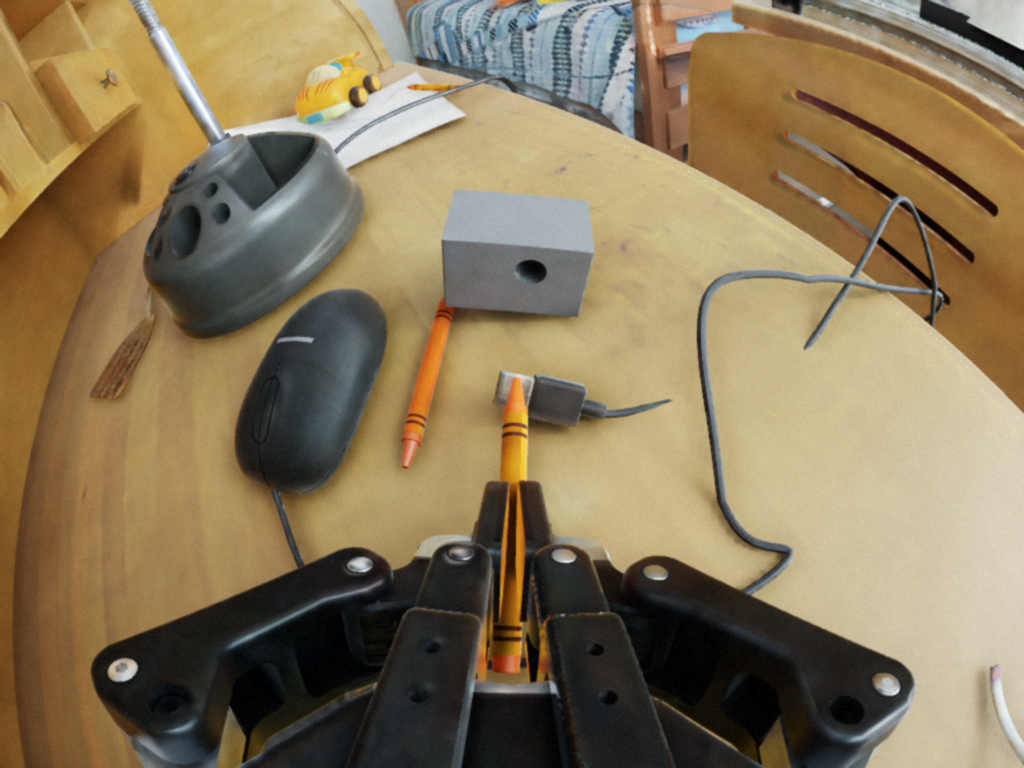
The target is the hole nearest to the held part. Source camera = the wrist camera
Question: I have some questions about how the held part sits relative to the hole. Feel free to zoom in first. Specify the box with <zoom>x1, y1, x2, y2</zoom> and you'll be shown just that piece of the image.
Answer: <zoom>360, 180, 680, 500</zoom>
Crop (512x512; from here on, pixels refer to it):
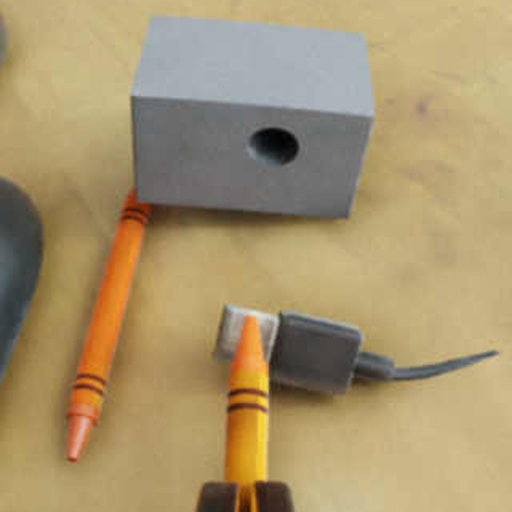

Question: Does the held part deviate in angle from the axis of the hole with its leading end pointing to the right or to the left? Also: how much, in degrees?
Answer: Left, 1°

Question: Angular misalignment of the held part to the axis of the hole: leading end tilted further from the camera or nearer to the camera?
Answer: Nearer

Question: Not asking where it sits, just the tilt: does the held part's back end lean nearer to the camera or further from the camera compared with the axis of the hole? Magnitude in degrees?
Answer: Further, 7°

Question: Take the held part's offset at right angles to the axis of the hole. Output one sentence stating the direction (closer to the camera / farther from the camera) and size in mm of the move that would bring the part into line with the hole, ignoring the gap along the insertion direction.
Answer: Move it 1.8 mm closer to the camera.

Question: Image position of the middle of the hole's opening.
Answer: [273, 147]

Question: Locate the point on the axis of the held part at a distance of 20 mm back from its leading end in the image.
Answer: [247, 407]

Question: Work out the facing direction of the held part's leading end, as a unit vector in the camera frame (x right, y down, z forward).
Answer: [0.04, -0.88, 0.48]

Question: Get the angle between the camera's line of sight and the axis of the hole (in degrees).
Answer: 41°

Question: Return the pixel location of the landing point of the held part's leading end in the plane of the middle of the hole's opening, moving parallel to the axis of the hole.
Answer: [259, 152]
